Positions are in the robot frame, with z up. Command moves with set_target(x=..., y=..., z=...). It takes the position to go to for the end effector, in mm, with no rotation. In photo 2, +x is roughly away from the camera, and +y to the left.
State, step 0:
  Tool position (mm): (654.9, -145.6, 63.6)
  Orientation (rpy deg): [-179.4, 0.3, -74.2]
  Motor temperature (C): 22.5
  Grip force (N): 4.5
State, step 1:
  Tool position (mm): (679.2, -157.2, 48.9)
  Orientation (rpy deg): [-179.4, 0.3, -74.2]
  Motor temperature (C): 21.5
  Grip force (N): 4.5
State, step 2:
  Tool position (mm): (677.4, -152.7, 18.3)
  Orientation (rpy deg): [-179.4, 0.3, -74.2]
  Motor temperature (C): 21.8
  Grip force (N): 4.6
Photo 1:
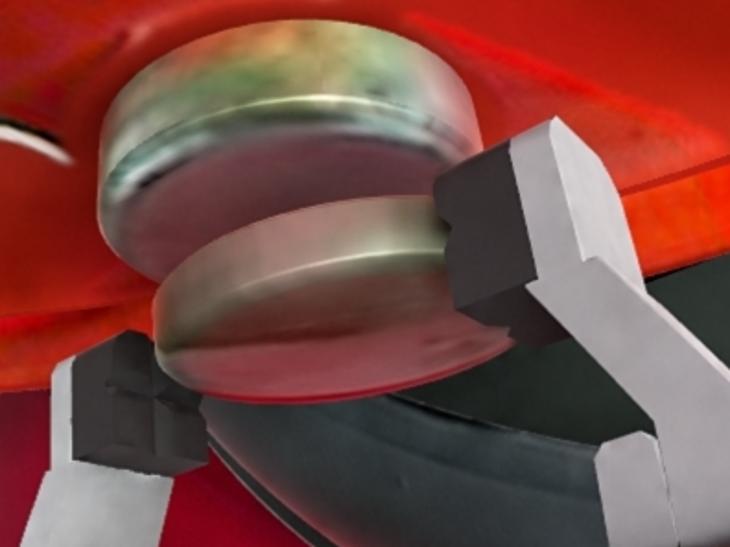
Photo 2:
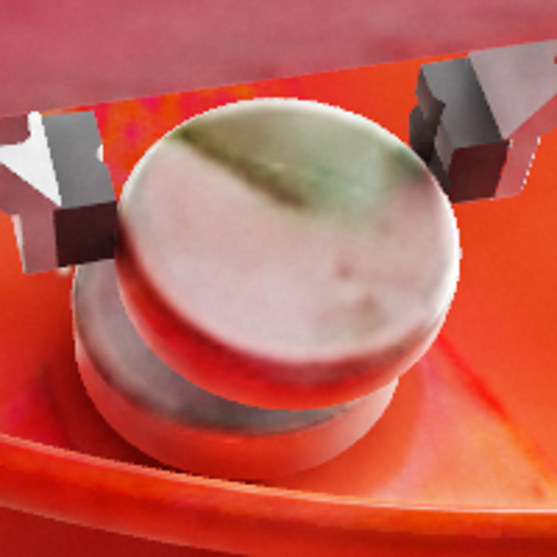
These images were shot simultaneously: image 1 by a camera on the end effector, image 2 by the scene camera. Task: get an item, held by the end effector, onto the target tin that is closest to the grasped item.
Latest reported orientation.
[-179.4, 0.3, -74.2]
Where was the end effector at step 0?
(654.9, -145.6, 63.6)
